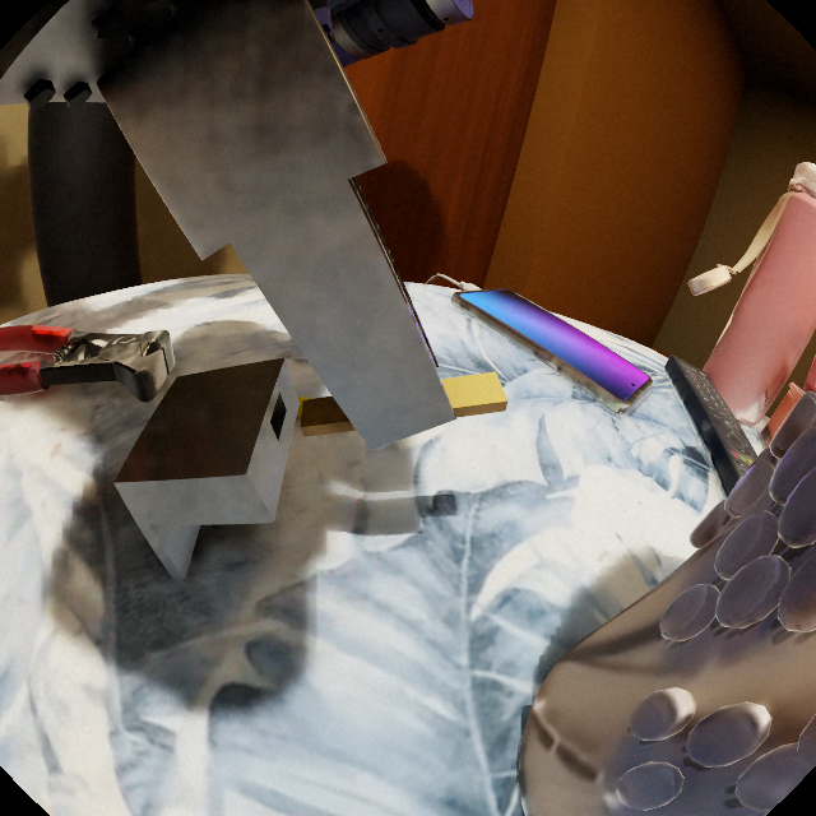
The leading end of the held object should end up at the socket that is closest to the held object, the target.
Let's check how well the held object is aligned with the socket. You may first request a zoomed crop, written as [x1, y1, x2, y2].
[260, 350, 390, 480]
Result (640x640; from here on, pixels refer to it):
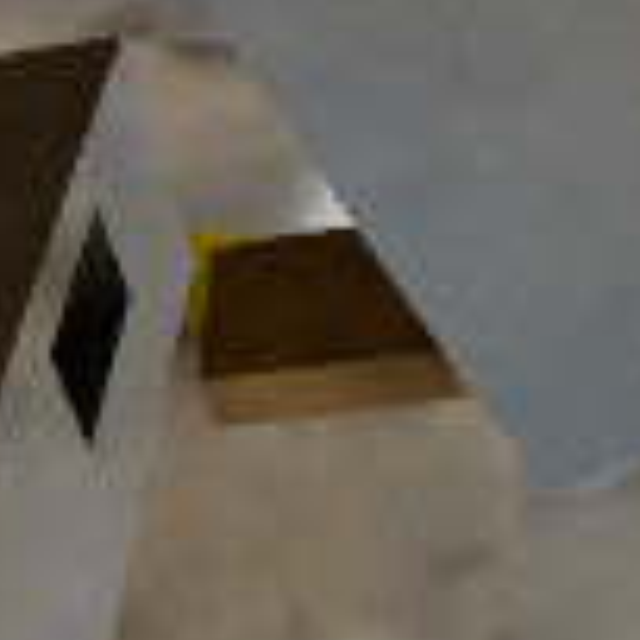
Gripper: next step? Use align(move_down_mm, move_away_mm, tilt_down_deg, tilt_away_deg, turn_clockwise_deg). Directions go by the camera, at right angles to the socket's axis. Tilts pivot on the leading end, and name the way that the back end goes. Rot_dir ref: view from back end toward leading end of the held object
align(-1.2, -3.6, 1, -4, 12)
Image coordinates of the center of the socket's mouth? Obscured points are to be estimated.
(92, 324)
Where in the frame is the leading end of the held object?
(210, 337)
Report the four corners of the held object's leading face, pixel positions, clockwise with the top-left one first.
(203, 247), (222, 296), (217, 429), (197, 382)
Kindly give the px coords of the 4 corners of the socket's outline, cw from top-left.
(96, 204), (130, 297), (89, 451), (49, 355)
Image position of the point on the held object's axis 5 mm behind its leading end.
(314, 322)
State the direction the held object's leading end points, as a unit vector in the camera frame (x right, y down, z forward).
[-0.99, 0.14, -0.07]
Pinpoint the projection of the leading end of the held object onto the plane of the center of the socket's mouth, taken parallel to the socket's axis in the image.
(121, 348)
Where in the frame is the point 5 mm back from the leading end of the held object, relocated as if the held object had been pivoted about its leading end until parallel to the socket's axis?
(313, 324)
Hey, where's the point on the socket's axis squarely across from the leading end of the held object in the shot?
(184, 312)
